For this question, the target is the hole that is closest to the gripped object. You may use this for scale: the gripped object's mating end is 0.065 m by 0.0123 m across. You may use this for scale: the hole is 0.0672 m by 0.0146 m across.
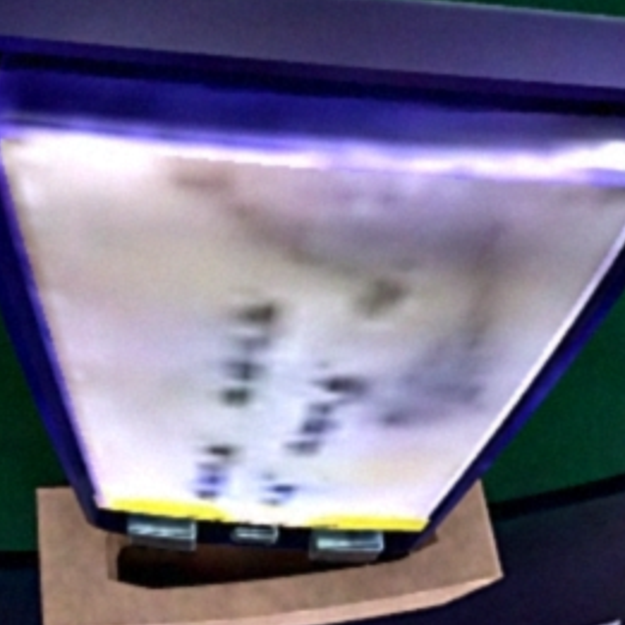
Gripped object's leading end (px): [253, 531]
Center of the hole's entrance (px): [273, 544]
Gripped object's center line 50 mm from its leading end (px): [268, 453]
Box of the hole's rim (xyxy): [105, 493, 434, 588]
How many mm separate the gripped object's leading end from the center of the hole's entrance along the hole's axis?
Hard to tell from nearly end-on: about 0 to 13 mm. A look from the side would settle it.
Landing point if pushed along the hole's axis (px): [253, 532]
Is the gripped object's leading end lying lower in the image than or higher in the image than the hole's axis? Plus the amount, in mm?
Higher, 2.5 mm
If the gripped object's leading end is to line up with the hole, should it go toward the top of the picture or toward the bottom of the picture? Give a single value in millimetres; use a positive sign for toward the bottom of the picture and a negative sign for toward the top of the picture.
2.5
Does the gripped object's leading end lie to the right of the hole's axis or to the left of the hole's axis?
Left
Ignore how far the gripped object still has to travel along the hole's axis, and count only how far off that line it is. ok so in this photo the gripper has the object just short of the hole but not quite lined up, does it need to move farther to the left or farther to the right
farther to the right
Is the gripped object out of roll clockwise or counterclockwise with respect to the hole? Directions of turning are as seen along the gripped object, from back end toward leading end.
Clockwise
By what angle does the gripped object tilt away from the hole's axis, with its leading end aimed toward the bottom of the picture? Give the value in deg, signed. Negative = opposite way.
4
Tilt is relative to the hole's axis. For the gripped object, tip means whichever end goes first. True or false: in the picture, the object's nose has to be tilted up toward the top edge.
True
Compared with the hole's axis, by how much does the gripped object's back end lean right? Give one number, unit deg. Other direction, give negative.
0
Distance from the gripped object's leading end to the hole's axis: 4.8 mm
